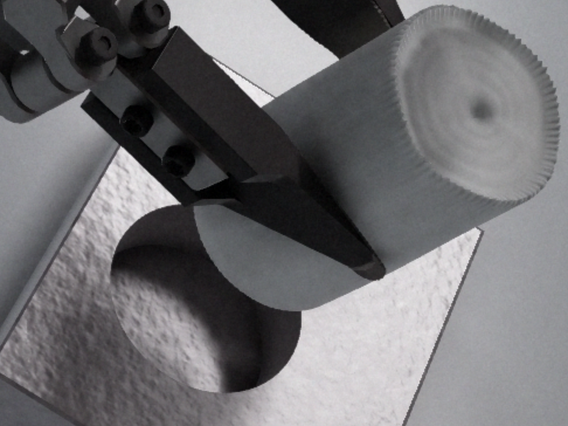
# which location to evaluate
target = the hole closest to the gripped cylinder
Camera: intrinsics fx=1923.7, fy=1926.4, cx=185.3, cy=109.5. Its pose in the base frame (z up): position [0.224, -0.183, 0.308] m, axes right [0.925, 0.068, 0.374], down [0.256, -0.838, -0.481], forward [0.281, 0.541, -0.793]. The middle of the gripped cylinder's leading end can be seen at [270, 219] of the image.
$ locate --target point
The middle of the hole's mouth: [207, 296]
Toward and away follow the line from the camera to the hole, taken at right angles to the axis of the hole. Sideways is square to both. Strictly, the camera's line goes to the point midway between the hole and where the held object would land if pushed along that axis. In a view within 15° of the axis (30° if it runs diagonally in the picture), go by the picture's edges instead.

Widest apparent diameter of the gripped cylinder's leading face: 195 px
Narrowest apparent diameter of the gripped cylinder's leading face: 144 px
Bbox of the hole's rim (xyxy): [110, 204, 301, 392]
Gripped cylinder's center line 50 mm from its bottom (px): [433, 127]
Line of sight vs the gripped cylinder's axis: 41°
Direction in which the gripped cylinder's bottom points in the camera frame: [-0.54, 0.36, 0.76]
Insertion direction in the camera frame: [-0.37, 0.48, 0.79]
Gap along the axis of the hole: 18.7 mm
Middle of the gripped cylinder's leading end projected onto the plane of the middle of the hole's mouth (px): [232, 260]
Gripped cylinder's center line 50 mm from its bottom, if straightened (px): [387, 94]
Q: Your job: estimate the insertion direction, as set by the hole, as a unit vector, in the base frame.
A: [0.00, 0.00, -1.00]
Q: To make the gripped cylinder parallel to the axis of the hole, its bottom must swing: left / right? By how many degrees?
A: Right, 11°
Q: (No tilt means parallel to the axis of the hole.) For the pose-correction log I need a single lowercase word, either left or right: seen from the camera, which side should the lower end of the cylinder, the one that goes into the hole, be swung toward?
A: right
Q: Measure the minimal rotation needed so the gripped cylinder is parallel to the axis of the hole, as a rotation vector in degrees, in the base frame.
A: [-4, -11, 0]
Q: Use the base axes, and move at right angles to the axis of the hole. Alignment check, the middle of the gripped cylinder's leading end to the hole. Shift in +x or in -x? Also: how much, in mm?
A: -x, 4.8 mm
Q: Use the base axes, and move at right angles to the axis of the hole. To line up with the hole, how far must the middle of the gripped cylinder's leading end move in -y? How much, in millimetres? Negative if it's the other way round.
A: +9.3
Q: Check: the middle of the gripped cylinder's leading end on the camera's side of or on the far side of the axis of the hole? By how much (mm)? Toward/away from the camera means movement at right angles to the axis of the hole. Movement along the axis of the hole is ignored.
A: Far side, 10.4 mm
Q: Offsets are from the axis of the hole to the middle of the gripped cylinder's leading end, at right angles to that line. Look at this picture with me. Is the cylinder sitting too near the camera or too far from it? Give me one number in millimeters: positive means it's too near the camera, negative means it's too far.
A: -10.4 mm
